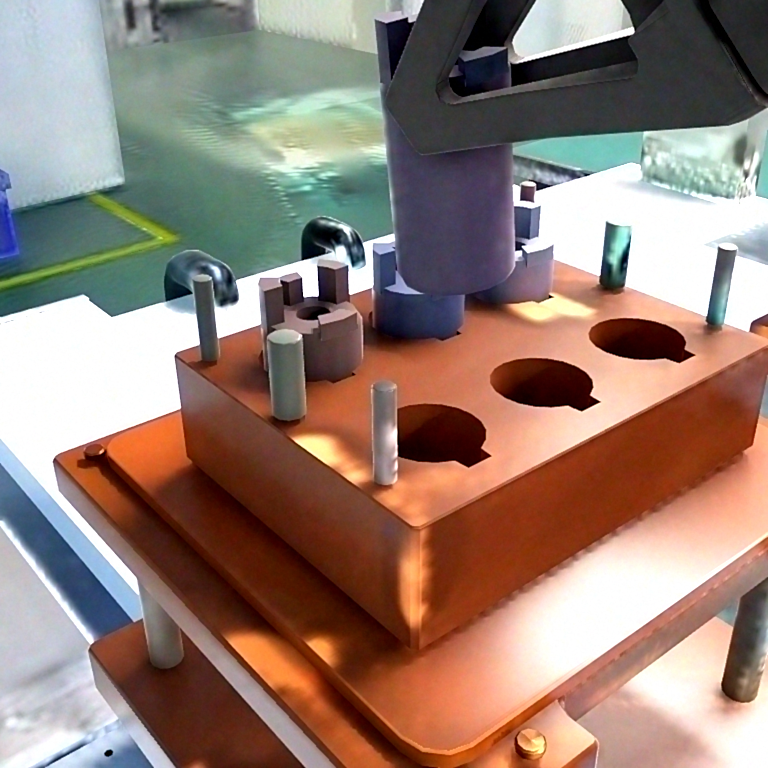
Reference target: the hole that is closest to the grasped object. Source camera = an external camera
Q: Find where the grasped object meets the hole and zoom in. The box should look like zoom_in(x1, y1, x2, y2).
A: zoom_in(170, 150, 590, 570)
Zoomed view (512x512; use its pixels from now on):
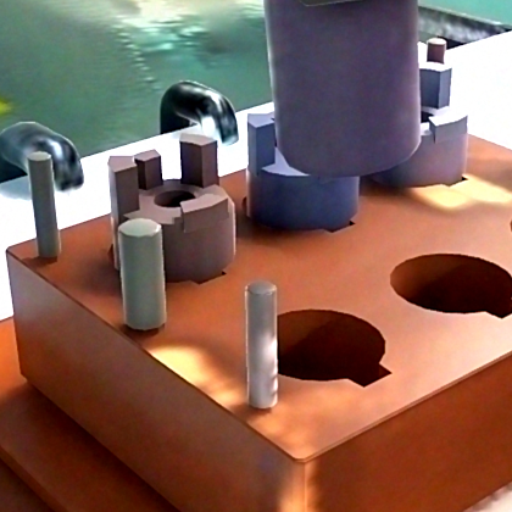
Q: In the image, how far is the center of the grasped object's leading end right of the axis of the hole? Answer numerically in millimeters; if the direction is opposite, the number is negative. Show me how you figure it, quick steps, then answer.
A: Lower end at (348, 147), hole at (324, 347)
Gap along the axis ≈ 40.3 mm
Pushed straight in, it lands at (344, 316)
Its miss has a component of 19.4 px right
Scale that way ≈ 4.62 px/mm
Offset = 19.4 / 4.62 = 4.2 mm
Final answer: 4.2
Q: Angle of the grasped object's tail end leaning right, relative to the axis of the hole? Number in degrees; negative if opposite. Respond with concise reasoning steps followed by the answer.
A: Lower end at (348, 147)
20 mm back along its center line: (343, 54)
If it were straight, that would be at (351, 52)
The difference has a component of 7.8 px left
At about 5.11 px/mm, that's 7.8 / 5.11 = 1.5 mm
Its tail end leans asin(1.5 / 20) = 4° that way, so its lower end points right
Final answer: -4
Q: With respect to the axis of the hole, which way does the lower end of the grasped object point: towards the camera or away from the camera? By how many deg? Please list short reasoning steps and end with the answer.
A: Lower end at (348, 147)
20 mm back along its center line: (343, 54)
If it were straight, that would be at (351, 52)
The difference has a component of 2.1 px towards the camera
At about 1.6 px/mm, that's 2.1 / 1.6 = 1.3 mm
Its tail end leans asin(1.3 / 20) = 4° that way, so its lower end points away from the camera
Final answer: 4° away
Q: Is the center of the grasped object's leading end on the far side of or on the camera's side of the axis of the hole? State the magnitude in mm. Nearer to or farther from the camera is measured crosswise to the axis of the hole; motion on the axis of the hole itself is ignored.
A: 13.0 mm to the far side
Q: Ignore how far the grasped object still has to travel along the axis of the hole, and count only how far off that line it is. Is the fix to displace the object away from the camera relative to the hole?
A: No
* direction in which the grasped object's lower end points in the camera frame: [0.09, 0.84, 0.54]
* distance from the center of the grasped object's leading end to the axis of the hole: 13.7 mm
